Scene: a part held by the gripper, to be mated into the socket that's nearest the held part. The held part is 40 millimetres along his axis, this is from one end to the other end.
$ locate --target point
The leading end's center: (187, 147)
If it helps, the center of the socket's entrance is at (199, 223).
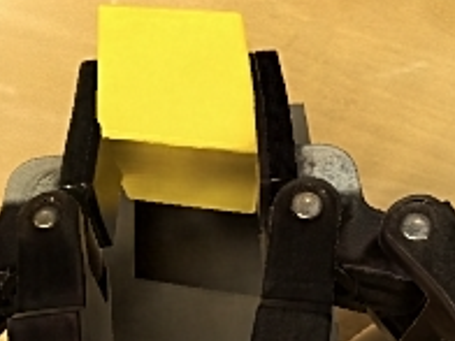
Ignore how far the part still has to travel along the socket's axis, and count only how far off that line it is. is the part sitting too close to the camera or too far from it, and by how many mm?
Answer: too far from the camera, 19.0 mm
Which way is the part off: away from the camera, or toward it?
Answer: away
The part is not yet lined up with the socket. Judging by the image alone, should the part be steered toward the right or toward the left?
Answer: Toward the right
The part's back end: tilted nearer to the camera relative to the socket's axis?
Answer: yes
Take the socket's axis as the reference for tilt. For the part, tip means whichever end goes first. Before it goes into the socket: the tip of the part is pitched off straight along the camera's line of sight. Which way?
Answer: Away from the lens
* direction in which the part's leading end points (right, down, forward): [0.19, 0.49, 0.85]
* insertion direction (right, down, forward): [0.09, 0.61, 0.78]
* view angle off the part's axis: 24 deg
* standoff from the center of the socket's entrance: 5.7 mm
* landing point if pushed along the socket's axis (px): (187, 158)
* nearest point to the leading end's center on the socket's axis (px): (200, 213)
